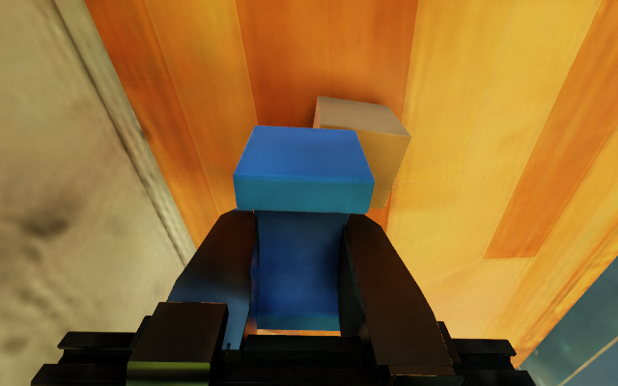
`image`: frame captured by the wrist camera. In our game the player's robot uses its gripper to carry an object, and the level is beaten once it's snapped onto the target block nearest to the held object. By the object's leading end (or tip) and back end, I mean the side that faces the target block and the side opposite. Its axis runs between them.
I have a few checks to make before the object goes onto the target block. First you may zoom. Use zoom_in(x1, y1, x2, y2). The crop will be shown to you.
zoom_in(100, 0, 450, 350)
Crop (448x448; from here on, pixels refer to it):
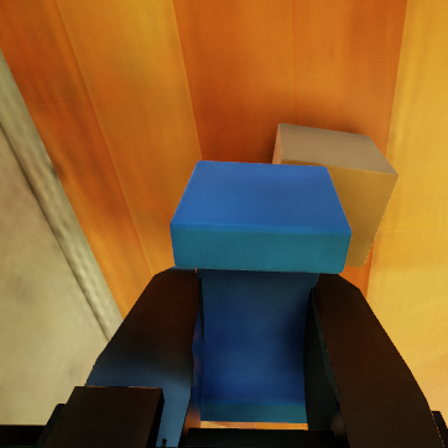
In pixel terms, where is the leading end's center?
[257, 266]
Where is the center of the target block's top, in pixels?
[326, 219]
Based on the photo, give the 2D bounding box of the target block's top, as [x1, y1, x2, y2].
[263, 156, 401, 269]
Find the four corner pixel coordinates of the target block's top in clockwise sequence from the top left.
[280, 156], [401, 173], [363, 269], [263, 258]
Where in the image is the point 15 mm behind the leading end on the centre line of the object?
[256, 304]
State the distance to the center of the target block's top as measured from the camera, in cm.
9.0 cm
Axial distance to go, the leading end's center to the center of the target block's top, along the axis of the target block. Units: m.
0.0028 m
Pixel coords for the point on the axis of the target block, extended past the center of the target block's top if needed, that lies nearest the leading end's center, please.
[328, 225]
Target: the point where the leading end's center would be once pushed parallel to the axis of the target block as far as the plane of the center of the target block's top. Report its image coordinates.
[258, 260]
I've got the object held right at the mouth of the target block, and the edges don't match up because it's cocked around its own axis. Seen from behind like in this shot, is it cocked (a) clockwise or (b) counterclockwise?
b
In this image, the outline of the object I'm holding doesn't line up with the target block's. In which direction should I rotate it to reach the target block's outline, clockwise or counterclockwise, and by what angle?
Clockwise, 5°.
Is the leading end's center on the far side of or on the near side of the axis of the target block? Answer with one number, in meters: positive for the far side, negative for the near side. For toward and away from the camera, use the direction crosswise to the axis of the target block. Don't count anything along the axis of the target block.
+0.0111
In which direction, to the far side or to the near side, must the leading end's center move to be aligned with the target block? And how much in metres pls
0.0111 m to the near side
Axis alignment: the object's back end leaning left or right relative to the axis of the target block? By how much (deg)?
1 degree right
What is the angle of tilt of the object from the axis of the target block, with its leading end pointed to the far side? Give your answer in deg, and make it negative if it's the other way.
+1
